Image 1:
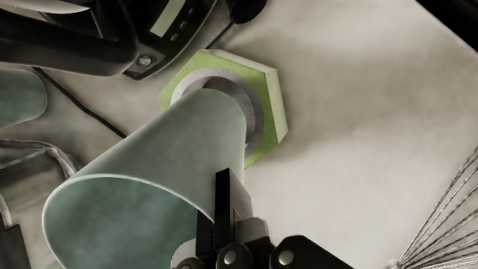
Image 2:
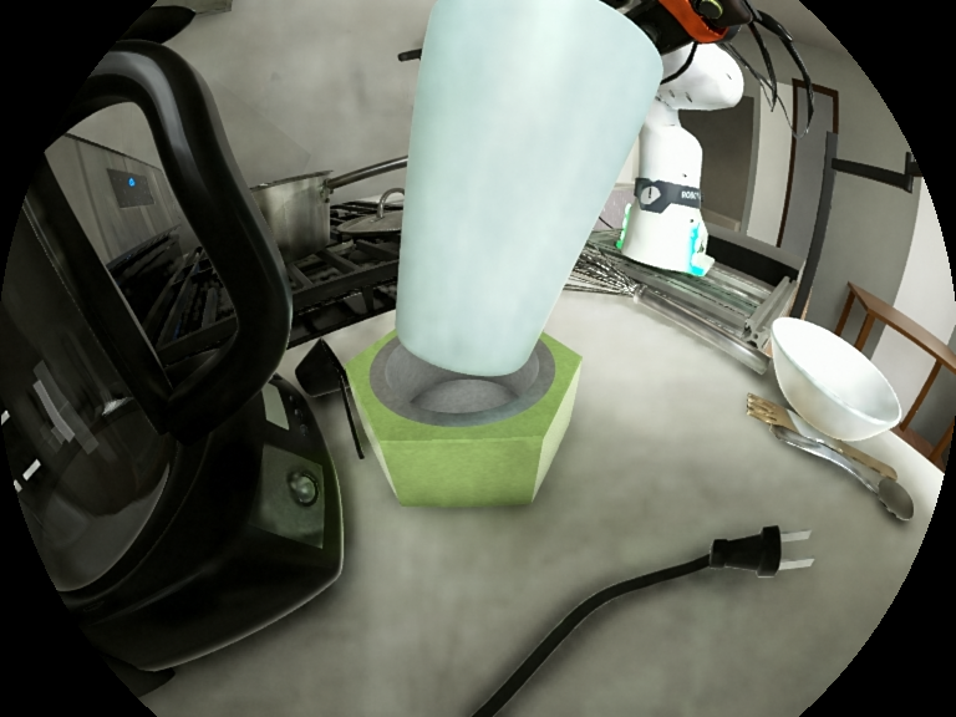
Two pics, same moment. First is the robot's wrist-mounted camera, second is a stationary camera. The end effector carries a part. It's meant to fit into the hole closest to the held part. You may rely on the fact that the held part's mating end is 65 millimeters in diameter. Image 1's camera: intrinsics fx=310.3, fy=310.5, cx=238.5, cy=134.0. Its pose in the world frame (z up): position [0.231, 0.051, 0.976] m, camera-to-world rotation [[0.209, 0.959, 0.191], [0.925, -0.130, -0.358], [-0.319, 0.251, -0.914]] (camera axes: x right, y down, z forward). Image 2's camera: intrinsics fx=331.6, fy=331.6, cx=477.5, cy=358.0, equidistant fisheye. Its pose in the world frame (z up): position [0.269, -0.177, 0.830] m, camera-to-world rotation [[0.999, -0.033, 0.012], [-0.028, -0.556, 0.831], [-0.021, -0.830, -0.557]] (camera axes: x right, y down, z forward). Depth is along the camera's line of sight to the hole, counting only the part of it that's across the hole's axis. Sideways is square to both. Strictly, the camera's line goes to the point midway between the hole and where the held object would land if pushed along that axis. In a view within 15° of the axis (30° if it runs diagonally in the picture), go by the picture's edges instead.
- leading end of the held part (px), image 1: [210, 121]
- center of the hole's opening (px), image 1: [214, 118]
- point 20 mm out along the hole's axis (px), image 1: [204, 124]
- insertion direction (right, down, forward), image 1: [0.32, -0.25, 0.91]
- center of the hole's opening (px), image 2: [461, 359]
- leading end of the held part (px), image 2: [461, 341]
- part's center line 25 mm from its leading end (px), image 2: [476, 287]
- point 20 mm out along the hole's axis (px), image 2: [459, 319]
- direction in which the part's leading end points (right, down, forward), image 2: [-0.25, 0.85, 0.45]
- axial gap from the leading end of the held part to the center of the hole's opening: 9.2 mm
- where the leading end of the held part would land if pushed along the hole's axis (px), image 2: [462, 359]
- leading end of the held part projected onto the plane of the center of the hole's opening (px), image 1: [214, 119]
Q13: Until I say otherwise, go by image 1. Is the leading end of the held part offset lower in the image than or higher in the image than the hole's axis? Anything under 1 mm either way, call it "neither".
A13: neither
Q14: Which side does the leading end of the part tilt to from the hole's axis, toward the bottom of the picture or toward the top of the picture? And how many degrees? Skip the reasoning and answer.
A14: up, 17 degrees
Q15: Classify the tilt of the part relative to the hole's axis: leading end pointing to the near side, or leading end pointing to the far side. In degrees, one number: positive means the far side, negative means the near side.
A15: 1
